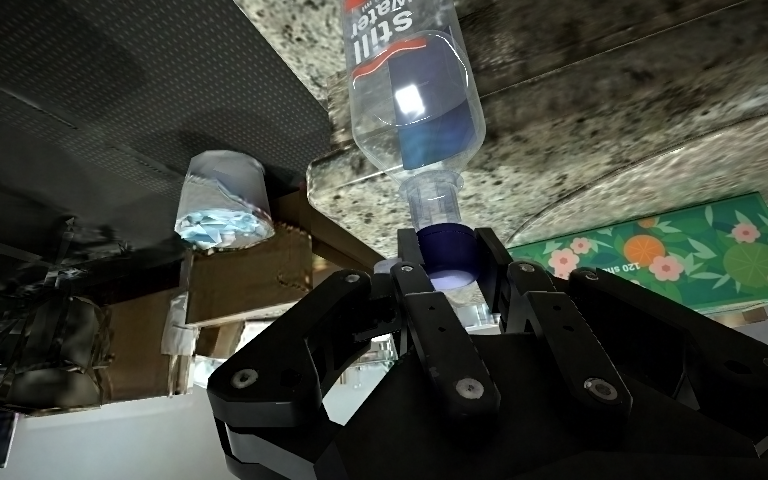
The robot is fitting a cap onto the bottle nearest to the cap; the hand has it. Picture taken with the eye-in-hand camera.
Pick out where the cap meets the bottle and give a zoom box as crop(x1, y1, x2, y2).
crop(400, 180, 510, 290)
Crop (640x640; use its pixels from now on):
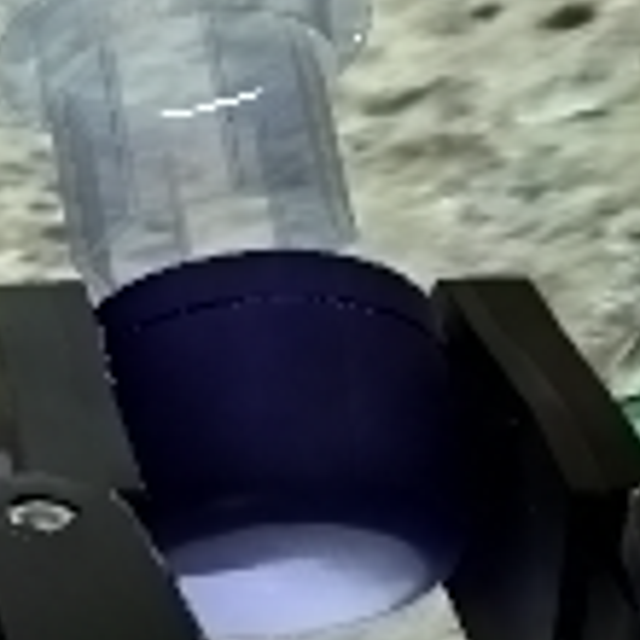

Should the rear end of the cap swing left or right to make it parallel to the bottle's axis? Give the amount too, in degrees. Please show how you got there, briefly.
Leading end at (252, 342)
20 mm back along its center line: (275, 576)
If it were straight, that would be at (297, 584)
The difference has a component of 20.1 px left
At about 13.42 px/mm, that's 20.1 / 13.42 = 1.5 mm
Its rear end leans asin(1.5 / 20) = 4° that way, so its leading end points right
=> 4° right

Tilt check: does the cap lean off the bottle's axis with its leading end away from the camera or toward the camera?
Away
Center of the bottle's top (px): (215, 252)
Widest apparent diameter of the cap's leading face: 373 px
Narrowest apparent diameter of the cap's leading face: 174 px
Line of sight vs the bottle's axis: 66°
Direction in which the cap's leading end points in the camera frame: [-0.01, -0.88, 0.48]

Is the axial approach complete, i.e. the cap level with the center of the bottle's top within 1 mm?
No
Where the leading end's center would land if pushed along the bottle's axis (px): (233, 236)
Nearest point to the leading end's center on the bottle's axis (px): (234, 357)
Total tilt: 8°
